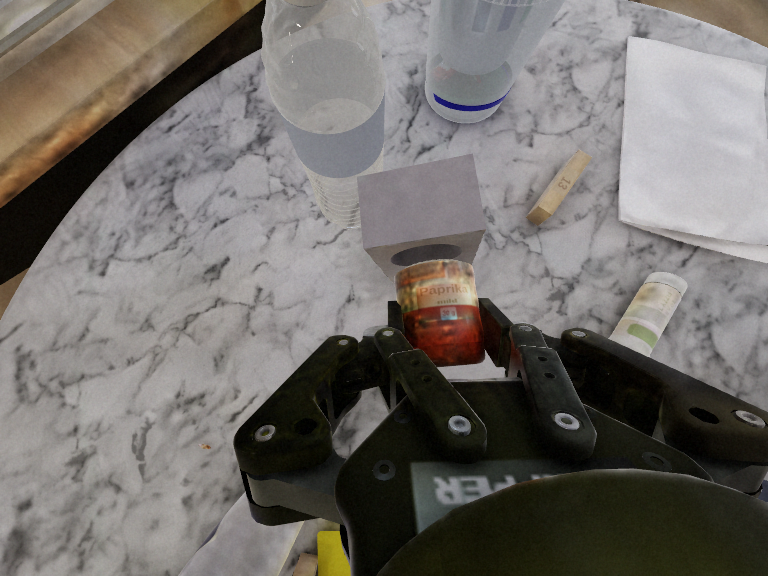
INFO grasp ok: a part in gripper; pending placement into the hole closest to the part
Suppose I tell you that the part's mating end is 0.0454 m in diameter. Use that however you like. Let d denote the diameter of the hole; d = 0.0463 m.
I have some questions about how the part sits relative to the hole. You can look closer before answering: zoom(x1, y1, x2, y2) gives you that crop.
zoom(320, 130, 540, 350)
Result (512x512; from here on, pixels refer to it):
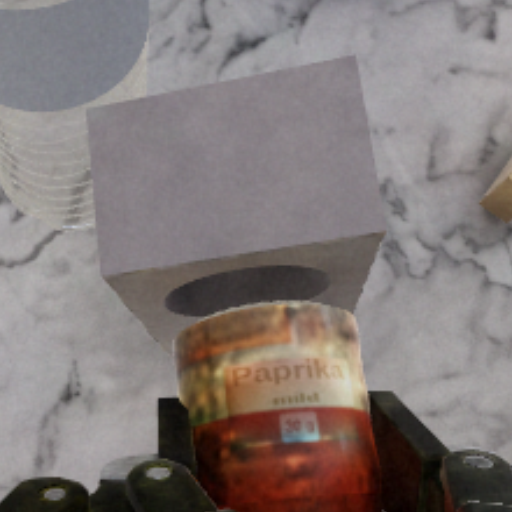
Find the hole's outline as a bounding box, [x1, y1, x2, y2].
[164, 265, 330, 317]
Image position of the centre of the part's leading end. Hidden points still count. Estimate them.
[261, 324]
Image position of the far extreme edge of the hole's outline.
[249, 314]
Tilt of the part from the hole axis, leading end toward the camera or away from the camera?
away
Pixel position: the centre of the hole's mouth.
[246, 294]
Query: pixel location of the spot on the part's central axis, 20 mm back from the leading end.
[271, 402]
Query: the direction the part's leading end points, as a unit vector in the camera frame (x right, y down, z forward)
[-0.08, -0.96, 0.26]
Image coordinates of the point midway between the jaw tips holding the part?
[270, 429]
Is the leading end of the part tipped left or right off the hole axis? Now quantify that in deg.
0°
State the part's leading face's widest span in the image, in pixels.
158 px
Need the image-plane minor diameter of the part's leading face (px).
48 px
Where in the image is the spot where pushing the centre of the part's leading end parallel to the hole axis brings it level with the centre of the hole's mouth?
[254, 273]
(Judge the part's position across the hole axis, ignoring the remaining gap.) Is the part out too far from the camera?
No
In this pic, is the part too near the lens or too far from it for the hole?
Too near
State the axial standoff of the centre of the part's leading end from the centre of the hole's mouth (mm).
13.4 mm
